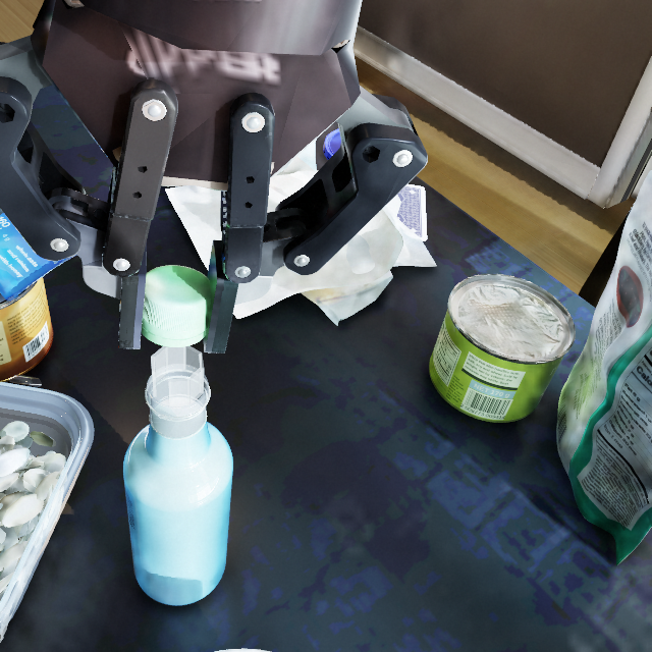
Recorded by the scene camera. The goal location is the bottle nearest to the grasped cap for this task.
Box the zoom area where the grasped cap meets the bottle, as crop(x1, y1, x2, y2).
crop(110, 280, 260, 430)
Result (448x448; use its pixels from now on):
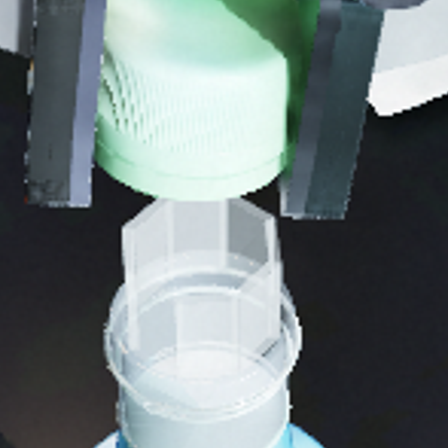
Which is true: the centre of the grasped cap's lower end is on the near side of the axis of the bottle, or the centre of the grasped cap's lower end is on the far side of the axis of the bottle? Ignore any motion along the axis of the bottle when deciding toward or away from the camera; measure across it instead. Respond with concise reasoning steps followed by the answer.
Leading end at (189, 135), bottle at (201, 245)
Gap along the axis ≈ 18.1 mm
Pushed straight on, it lands at (191, 236)
Its miss has a component of 9.2 px to the far side
Scale that way ≈ 5.76 px/mm
Offset = 9.2 / 5.76 = 1.6 mm
So: Far side
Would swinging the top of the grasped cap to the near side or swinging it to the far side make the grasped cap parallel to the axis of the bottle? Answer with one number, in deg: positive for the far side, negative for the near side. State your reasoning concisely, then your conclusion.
If it were straight, the grasped cap would be seen about 46° from end-on
It's seen about 51° from end-on
Its top leans 51 - 46 = 5° to the far side, so its leading end points to the near side
So: -5
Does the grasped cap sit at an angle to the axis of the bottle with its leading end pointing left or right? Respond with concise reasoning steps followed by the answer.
Leading end at (189, 135)
10 mm back along its center line: (195, 70)
If it were straight, that would be at (187, 75)
The difference has a component of 8.1 px right
At about 8.59 px/mm, that's 8.1 / 8.59 = 0.9 mm
Its top leans asin(0.9 / 10) = 5° that way, so its leading end points left
So: Left
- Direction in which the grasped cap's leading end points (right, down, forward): [-0.21, 0.78, 0.60]
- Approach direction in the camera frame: [-0.13, 0.71, 0.69]
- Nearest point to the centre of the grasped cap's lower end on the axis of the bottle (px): (199, 144)
